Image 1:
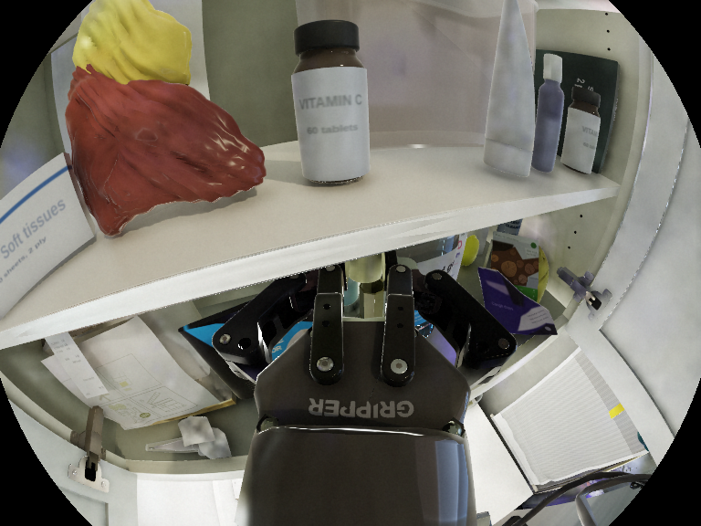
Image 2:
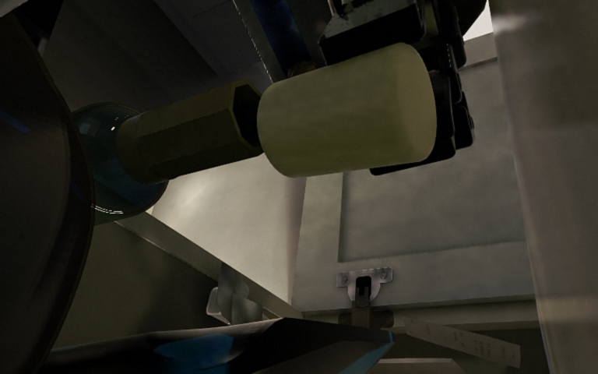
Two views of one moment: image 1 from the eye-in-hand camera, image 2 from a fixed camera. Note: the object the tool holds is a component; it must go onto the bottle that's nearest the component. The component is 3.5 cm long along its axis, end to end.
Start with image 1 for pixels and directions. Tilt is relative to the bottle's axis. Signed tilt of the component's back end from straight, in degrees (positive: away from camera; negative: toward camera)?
+12°
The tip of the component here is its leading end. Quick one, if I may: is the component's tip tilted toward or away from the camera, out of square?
Toward
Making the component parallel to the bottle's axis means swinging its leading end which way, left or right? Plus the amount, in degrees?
Right, 2°
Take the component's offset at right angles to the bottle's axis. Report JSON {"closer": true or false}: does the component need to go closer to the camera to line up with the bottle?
{"closer": true}
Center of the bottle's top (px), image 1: (372, 285)
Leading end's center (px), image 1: (365, 275)
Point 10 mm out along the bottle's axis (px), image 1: (372, 275)
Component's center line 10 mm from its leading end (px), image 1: (365, 263)
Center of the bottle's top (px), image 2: (252, 116)
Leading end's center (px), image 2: (287, 131)
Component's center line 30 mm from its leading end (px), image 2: (399, 108)
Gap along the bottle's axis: 8.2 mm
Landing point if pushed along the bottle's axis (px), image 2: (259, 138)
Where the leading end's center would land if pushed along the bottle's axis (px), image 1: (365, 283)
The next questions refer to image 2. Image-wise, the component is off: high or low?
Low
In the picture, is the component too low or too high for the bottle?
It's too low in the picture.
